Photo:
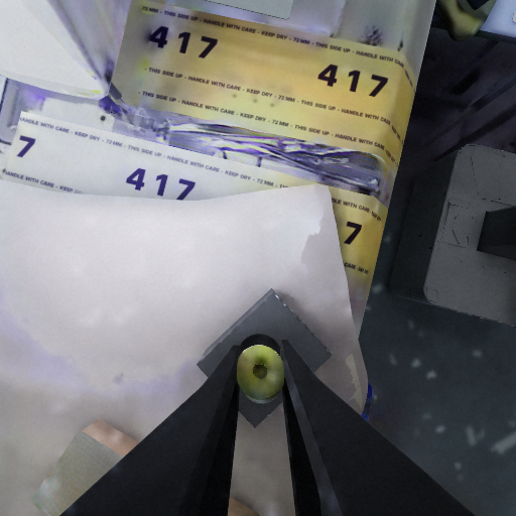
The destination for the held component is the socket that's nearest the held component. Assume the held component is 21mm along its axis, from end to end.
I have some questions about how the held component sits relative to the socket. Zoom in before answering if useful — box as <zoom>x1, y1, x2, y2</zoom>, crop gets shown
<zoom>190, 310, 340, 460</zoom>
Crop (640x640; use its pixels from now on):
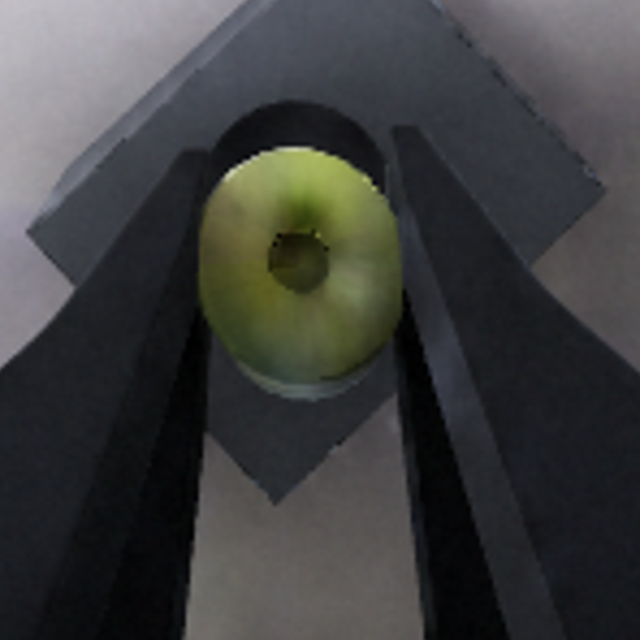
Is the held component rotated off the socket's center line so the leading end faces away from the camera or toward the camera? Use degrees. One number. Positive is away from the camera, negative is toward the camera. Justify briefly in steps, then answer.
Leading end at [301, 292]
20 mm back along its center line: [299, 253]
If it were straight, that would be at [301, 401]
The difference has a component of 128.0 px toward the camera
At about 11.31 px/mm, that's 128.0 / 11.31 = 11.3 mm
Its back end leans asin(11.3 / 20) = 34° that way, so its leading end points away from the camera
Answer: 34
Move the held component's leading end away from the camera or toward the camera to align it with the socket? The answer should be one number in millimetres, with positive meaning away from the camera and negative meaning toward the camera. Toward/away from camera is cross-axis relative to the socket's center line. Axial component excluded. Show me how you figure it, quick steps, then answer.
Leading end at [301, 292], socket at [298, 200]
Gap along the axis ≈ 25.8 mm
Pushed straight in, it lands at [301, 198]
Its miss has a component of 1.8 px toward the camera
Scale that way ≈ 7.64 px/mm
Offset = 1.8 / 7.64 = 0.2 mm
Answer: 0.2
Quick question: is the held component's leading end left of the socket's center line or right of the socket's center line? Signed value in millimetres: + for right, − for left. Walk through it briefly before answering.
Leading end at [301, 292], socket at [298, 200]
Gap along the axis ≈ 25.8 mm
Pushed straight in, it lands at [301, 198]
Its miss has a component of 2.9 px right
Scale that way ≈ 7.57 px/mm
Offset = 2.9 / 7.57 = 0.4 mm
Answer: 0.4
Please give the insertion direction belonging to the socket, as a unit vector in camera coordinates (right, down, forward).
[0.01, 0.02, 1.00]
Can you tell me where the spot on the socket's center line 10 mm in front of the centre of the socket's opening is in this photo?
[298, 232]
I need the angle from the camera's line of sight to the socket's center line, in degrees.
21 degrees
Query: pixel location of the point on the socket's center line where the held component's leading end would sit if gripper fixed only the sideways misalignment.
[297, 294]
